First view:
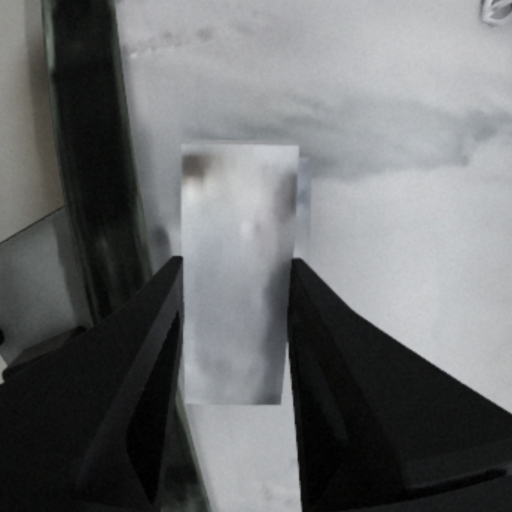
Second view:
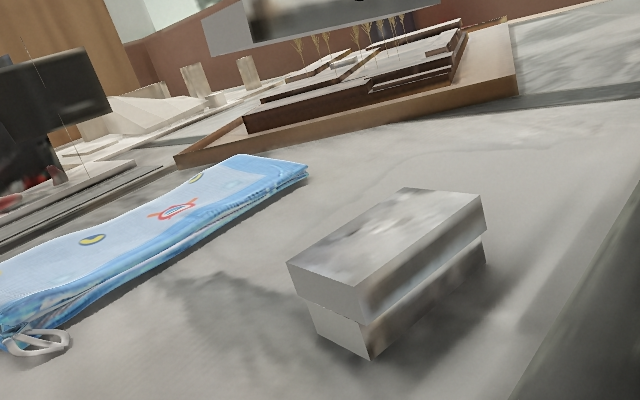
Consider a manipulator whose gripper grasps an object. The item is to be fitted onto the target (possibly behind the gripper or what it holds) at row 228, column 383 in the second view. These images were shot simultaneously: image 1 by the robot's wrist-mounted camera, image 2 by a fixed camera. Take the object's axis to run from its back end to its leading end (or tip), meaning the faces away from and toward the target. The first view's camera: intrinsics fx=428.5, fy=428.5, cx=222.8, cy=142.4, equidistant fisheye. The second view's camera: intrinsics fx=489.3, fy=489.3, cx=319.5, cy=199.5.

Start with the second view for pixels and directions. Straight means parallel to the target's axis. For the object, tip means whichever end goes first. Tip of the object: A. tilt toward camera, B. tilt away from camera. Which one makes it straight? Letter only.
B
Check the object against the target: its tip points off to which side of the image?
Left
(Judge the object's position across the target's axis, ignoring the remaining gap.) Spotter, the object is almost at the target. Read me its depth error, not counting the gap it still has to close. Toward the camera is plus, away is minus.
+17 mm
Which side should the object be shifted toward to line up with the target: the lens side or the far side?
the far side
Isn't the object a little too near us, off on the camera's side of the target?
Yes
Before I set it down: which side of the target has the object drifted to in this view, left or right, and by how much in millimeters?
Right, 2 millimeters
